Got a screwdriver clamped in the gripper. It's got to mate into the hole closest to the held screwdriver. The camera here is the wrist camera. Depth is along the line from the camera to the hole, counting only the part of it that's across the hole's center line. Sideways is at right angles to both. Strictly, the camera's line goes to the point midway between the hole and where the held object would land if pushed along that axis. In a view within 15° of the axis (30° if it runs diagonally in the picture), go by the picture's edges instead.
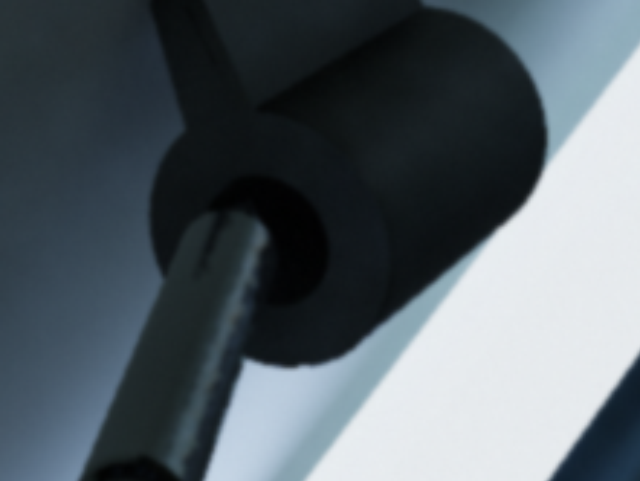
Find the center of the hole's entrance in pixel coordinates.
x=266, y=241
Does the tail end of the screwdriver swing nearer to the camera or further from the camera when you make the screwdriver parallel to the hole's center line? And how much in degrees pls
further, 12.6 degrees
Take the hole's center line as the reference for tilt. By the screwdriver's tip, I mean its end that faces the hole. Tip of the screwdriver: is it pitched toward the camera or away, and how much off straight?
Away, 12.6°
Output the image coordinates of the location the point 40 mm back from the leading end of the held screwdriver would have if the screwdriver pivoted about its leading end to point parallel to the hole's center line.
x=28, y=350
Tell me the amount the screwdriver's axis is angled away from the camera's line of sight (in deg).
26.0 degrees
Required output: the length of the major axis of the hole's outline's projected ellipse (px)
139 px
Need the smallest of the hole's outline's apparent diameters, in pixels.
114 px
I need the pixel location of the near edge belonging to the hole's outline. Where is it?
x=314, y=208
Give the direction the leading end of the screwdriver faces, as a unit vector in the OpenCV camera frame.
[0.17, -0.39, 0.90]
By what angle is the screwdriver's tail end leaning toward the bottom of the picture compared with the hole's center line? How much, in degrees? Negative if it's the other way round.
15.3
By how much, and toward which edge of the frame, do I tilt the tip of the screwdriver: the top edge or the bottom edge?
15.3° toward the bottom edge
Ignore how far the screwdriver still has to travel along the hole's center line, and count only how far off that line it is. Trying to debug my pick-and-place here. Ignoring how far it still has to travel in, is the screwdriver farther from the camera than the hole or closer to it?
Closer
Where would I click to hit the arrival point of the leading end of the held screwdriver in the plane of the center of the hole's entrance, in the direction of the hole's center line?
x=263, y=194
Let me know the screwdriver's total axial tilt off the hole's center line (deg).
19.8 degrees
